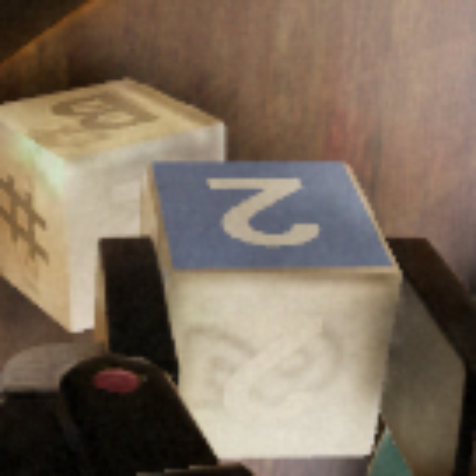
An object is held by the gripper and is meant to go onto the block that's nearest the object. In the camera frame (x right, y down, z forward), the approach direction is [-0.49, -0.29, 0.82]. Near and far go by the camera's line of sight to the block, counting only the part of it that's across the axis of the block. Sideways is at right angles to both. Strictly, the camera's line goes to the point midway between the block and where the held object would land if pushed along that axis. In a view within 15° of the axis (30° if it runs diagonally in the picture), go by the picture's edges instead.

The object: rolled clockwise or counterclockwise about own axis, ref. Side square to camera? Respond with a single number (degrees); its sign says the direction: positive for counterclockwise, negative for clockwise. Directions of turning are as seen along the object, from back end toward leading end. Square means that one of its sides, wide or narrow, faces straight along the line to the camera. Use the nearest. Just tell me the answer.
-18.6
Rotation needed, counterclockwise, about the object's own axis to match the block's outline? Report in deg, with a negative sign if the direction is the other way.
+1.5
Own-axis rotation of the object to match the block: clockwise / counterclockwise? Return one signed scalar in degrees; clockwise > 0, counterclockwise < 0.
-1.5
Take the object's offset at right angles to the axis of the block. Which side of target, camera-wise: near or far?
Far.
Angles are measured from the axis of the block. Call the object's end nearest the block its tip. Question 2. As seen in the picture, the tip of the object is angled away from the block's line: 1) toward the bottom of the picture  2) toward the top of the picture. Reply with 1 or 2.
2
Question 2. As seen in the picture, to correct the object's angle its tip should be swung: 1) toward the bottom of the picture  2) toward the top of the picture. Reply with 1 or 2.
1
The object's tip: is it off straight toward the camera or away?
Away, by 16.8°.
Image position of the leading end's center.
[237, 247]
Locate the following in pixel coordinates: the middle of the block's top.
[149, 228]
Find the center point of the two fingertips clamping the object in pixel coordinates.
[254, 303]
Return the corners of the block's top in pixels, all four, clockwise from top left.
[62, 158], [227, 120], [227, 289], [70, 337]
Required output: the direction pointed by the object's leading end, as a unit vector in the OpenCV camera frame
[-0.05, -0.47, 0.88]
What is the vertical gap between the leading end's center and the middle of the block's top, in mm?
15.6 mm
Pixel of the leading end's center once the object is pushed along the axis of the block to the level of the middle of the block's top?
[178, 212]
